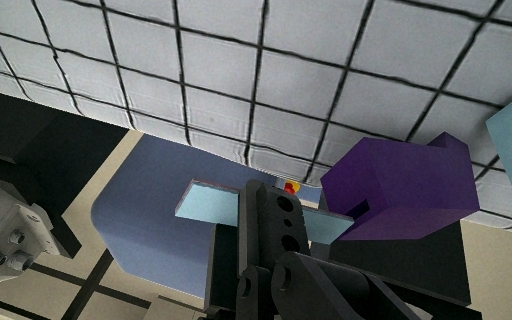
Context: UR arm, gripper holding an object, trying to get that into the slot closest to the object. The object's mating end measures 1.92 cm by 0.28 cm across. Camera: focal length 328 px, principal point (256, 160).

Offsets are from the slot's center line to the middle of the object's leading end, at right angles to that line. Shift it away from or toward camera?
Toward

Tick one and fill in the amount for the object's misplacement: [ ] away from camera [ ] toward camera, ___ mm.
Away from camera, 3 mm

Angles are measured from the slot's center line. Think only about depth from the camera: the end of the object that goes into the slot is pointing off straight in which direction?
Away from the camera

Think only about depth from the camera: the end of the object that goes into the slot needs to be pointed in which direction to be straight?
Toward the camera

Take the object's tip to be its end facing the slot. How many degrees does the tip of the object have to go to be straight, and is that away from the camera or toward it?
5°, toward the camera

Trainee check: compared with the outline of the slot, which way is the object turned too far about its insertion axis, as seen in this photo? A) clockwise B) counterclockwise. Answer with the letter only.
B

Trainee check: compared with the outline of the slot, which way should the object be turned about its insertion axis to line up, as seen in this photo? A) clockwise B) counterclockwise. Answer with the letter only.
A

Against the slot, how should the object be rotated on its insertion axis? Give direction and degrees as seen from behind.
Clockwise 12°

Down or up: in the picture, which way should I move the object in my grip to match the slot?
up

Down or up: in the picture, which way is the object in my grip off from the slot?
down

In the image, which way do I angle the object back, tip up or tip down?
Tip up
